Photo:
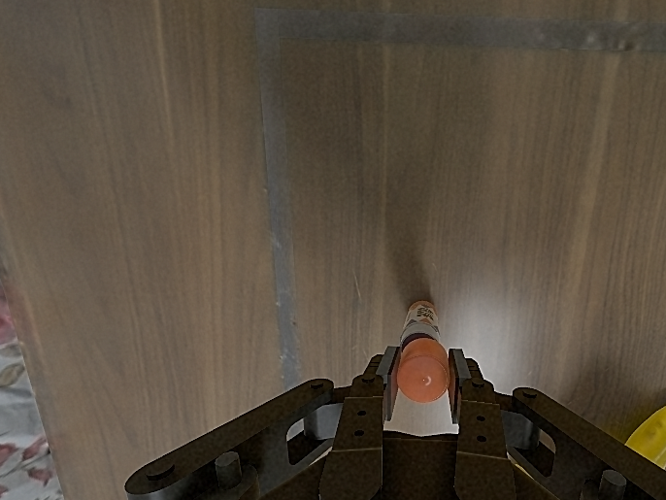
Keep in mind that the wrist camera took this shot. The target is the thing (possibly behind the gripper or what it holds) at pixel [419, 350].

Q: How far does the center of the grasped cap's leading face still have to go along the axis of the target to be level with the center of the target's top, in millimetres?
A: 10.2 mm
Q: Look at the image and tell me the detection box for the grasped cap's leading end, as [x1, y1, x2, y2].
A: [400, 338, 448, 382]
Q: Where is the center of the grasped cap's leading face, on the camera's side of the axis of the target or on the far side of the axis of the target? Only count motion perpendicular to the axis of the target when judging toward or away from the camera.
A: far side
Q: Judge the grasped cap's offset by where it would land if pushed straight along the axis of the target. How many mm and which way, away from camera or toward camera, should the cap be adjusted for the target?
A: 2.0 mm toward the camera.
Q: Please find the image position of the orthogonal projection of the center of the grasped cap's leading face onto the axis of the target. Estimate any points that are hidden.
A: (419, 357)
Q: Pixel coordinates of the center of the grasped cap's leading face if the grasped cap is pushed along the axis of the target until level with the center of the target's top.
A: (424, 354)
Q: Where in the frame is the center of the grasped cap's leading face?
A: (424, 360)
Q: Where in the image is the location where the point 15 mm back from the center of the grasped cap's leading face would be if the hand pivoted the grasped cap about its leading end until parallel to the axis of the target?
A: (424, 371)
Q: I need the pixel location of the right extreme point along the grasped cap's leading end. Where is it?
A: (448, 362)
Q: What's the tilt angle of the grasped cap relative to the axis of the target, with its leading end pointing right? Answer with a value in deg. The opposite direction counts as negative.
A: 1
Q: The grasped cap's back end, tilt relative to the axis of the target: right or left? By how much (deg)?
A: 1° left
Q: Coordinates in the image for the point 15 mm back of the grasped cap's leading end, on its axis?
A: (423, 371)
